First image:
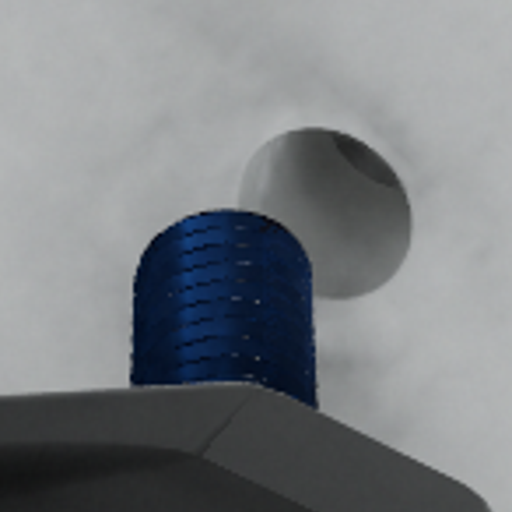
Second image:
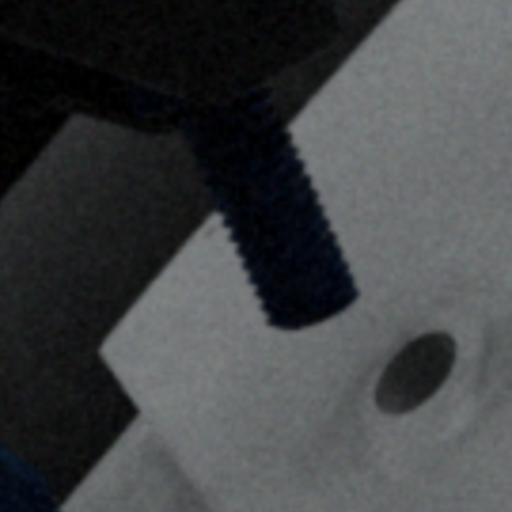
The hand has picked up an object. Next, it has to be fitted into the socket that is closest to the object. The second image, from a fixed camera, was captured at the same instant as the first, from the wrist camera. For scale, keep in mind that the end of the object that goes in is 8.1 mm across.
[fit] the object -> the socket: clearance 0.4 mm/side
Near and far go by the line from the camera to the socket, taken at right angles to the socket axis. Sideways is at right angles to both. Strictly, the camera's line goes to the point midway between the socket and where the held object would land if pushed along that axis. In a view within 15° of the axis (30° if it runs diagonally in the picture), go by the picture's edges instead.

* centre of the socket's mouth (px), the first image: [323, 215]
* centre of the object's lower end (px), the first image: [222, 275]
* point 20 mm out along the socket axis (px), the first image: [178, 399]
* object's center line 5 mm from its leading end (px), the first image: [223, 344]
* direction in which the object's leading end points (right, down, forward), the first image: [-0.05, -0.50, 0.86]
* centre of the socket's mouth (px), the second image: [413, 372]
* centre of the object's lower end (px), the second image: [314, 309]
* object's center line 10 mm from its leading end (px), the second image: [266, 200]
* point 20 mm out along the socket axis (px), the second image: [257, 222]
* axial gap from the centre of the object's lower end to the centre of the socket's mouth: 11.1 mm
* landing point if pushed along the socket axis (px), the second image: [397, 387]
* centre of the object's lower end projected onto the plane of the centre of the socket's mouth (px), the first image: [299, 181]
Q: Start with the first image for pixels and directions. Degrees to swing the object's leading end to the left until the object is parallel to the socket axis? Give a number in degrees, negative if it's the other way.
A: -23
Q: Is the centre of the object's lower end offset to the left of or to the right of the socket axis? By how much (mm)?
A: 1.9 mm left
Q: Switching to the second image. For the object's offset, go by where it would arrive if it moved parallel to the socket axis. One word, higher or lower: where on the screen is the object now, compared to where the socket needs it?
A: lower
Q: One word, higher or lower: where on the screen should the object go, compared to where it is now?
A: higher
